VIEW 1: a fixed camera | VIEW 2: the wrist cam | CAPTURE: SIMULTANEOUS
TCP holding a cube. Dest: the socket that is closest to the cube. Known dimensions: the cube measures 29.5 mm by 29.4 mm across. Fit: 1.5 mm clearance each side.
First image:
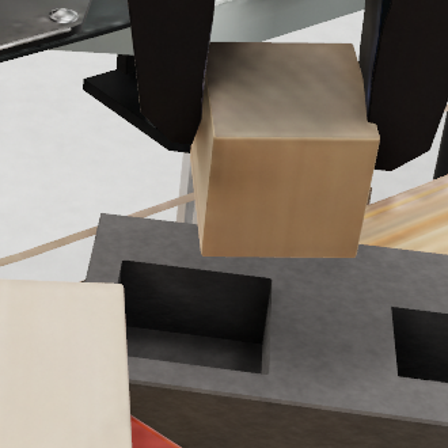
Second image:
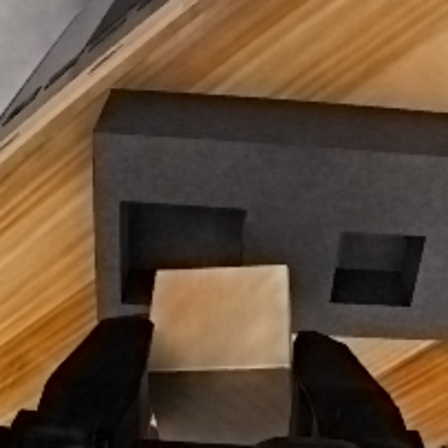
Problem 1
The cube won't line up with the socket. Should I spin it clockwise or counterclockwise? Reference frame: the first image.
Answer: Spin it 9° clockwise.
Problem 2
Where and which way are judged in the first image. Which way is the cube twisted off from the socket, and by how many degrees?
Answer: Counterclockwise, 9°
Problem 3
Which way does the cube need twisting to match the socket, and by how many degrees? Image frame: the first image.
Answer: Clockwise, 9°
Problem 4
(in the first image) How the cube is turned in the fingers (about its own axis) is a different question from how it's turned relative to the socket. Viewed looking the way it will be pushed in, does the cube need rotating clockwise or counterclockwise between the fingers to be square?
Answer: clockwise
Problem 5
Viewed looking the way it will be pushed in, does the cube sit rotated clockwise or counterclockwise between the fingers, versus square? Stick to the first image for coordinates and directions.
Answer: counterclockwise
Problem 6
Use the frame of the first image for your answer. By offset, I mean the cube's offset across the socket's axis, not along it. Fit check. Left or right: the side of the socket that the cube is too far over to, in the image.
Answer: Right
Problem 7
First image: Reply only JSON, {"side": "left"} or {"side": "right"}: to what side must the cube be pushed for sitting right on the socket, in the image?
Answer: {"side": "left"}
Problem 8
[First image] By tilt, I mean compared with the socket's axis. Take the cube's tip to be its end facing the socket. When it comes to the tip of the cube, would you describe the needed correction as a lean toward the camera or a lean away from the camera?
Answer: Toward
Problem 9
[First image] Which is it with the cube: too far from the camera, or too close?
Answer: Too far from the camera, 3 mm.
